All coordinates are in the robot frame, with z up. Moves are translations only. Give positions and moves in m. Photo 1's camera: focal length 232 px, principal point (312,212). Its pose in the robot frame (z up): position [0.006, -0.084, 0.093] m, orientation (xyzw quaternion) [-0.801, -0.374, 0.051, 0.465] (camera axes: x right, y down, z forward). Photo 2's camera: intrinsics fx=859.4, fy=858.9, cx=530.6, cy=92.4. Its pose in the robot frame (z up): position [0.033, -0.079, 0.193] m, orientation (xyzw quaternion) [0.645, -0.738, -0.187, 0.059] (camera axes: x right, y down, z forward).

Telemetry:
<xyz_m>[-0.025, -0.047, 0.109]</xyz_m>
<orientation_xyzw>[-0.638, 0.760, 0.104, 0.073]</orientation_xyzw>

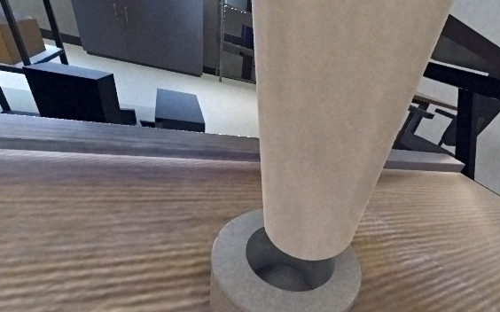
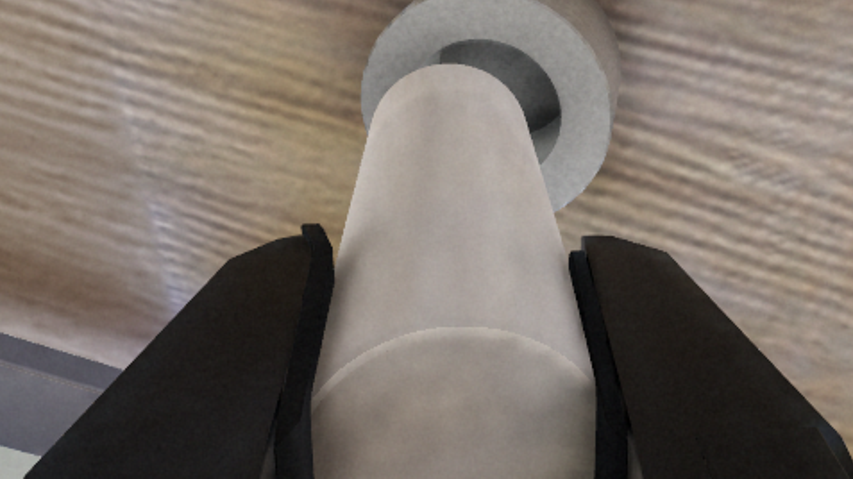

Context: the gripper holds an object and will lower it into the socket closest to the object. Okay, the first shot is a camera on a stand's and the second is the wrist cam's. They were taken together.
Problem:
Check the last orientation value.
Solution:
[-0.638, 0.760, 0.104, 0.073]

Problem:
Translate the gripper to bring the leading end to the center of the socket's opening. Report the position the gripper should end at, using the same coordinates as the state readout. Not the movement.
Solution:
[-0.025, -0.051, 0.096]

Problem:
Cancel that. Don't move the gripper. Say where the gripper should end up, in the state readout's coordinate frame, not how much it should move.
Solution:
[-0.025, -0.047, 0.109]
